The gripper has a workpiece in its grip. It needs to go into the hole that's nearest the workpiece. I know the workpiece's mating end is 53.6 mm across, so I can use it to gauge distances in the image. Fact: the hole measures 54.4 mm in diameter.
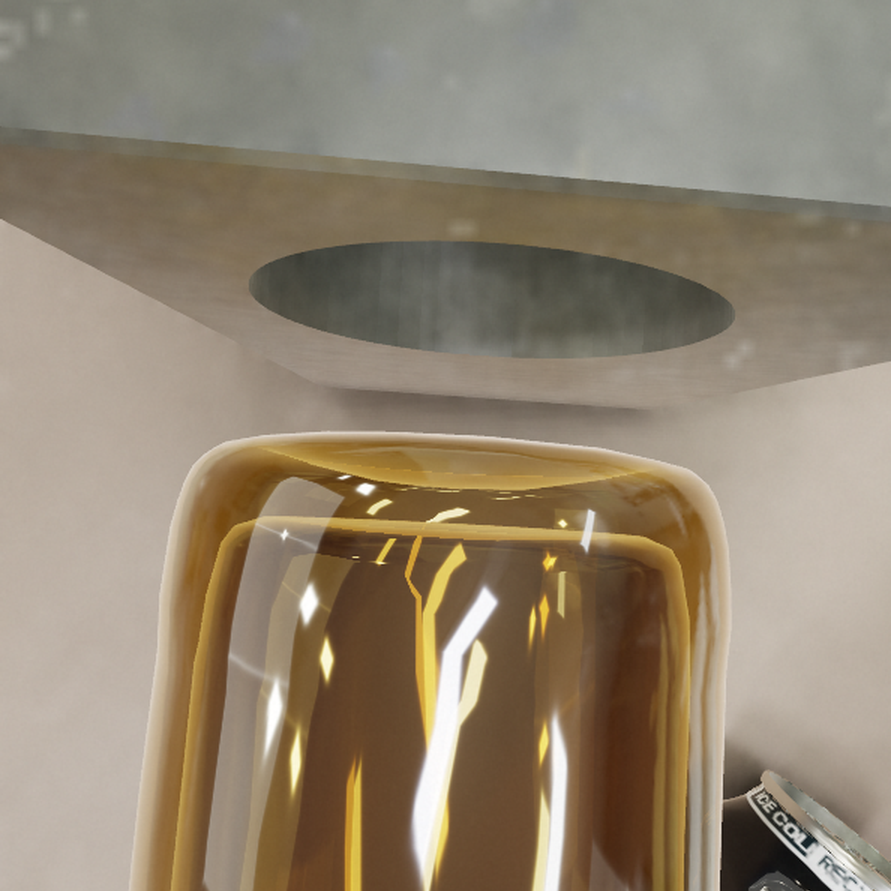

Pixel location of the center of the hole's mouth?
[488, 320]

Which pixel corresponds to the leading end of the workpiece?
[457, 459]

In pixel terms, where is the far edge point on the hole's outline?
[483, 356]

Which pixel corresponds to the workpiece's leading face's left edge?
[224, 445]

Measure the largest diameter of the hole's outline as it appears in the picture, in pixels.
487 px

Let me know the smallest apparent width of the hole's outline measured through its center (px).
113 px

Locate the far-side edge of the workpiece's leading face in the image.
[460, 475]

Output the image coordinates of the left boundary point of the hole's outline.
[258, 304]

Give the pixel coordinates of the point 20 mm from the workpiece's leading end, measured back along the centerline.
[446, 654]

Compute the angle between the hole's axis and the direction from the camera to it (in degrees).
78 degrees

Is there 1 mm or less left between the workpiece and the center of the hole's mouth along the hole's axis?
no

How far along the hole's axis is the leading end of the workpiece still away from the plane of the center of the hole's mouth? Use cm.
1.68 cm

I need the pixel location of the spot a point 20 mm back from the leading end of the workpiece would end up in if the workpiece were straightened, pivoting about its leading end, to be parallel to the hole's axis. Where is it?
[445, 648]

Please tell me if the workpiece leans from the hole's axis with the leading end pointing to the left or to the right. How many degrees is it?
0 degrees

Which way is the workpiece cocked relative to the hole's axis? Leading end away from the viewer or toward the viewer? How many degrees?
away, 6 degrees

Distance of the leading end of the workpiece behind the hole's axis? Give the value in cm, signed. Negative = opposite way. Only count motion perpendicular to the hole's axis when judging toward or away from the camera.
-0.93
